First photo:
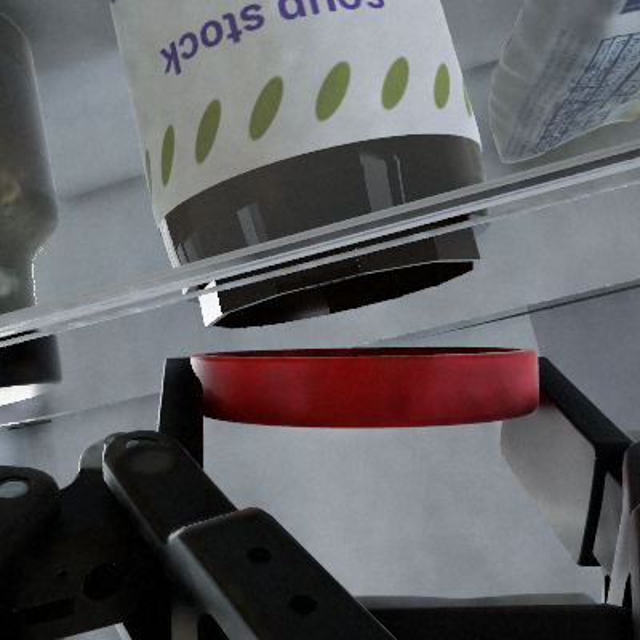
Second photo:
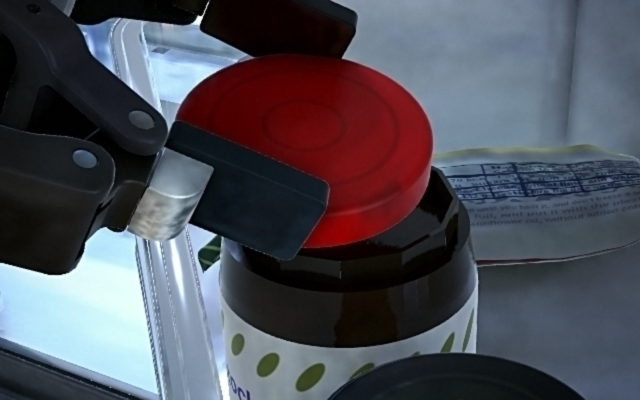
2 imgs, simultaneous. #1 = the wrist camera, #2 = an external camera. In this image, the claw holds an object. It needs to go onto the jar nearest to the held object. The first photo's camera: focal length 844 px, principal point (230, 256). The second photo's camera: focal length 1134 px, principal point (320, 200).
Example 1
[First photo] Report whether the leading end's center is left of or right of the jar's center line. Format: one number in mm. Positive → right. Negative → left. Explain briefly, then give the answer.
Leading end at (358, 351), jar at (342, 298)
Gap along the axis ≈ 11.7 mm
Pushed straight on, it lands at (345, 291)
Its miss has a component of 3.7 px right
Scale that way ≈ 5.06 px/mm
Offset = 3.7 / 5.06 = 0.7 mm
So: 0.7
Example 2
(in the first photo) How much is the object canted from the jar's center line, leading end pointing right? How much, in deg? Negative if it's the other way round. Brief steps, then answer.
Leading end at (358, 351)
10 mm back along its center line: (360, 404)
If it were straight, that would be at (370, 403)
The difference has a component of 10.3 px left
At about 5.34 px/mm, that's 10.3 / 5.34 = 1.9 mm
Its tail end leans asin(1.9 / 10) = 11° that way, so its leading end points right
So: 11
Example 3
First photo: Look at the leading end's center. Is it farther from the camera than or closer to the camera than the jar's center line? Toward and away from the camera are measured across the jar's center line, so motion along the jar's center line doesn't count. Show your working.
The first photo: leading end at (358, 351), jar at (342, 298)
The second photo: leading end at (302, 159), jar at (345, 197)
Let g be the gap along the axis, d the offset away from the first photo's camera, and s the offset to the right in the first photo
s ≈ 0.7 mm
In the first photo it looks 10.4 mm out along the axis: 0.99 g + 0.11 d = 10.4
In the second photo it looks -10.5 mm across the axis (right is positive): 1.0 d - 0.08 s = -10.5
Solving: g = 11.7 mm, d = -10.4 mm
So: Closer
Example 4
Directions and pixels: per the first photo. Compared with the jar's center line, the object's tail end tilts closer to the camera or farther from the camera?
Farther
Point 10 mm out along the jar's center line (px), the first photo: (353, 346)
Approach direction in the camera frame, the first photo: [-0.20, -0.96, 0.19]
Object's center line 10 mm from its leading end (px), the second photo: (304, 128)
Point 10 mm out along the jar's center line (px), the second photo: (344, 163)
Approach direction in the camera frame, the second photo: [0.04, 0.85, 0.52]
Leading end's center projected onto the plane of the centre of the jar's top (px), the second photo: (304, 199)
